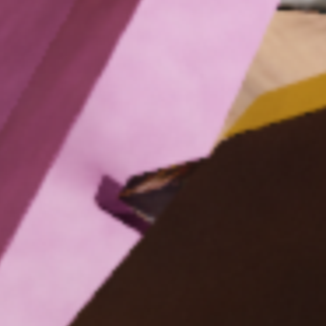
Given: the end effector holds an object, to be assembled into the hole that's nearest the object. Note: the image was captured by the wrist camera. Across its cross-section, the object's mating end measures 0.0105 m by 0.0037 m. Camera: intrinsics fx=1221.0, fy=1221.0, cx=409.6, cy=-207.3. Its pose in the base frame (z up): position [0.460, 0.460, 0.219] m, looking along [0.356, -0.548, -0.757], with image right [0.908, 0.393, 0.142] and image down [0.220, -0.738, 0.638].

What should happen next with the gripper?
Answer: Tilt the object's back end 6° farther from the camera, pivoting on its leading end. Turn it 6° counterclockwise, as seen from its back end. Move the object 0.6 mm closer to the camera. Then push it straight in.
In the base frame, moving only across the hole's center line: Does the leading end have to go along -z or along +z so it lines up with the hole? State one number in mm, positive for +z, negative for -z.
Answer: +0.3
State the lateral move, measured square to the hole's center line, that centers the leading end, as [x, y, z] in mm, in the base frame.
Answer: [-0.5, 0.0, 0.3]
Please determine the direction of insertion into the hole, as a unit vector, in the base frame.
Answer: [-0.33, -0.84, -0.44]
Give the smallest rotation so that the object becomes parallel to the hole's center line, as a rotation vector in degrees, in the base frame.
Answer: [0, 3, -5]
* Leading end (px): (144, 203)
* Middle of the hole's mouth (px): (125, 206)
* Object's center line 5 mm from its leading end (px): (159, 202)
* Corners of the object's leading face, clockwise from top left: (129, 176), (172, 210), (159, 230), (115, 196)
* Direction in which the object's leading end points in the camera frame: [-0.60, 0.29, 0.74]
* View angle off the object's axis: 26°
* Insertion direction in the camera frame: [-0.69, 0.26, 0.68]
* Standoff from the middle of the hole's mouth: 4.4 mm
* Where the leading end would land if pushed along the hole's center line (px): (129, 204)
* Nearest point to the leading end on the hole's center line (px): (140, 205)
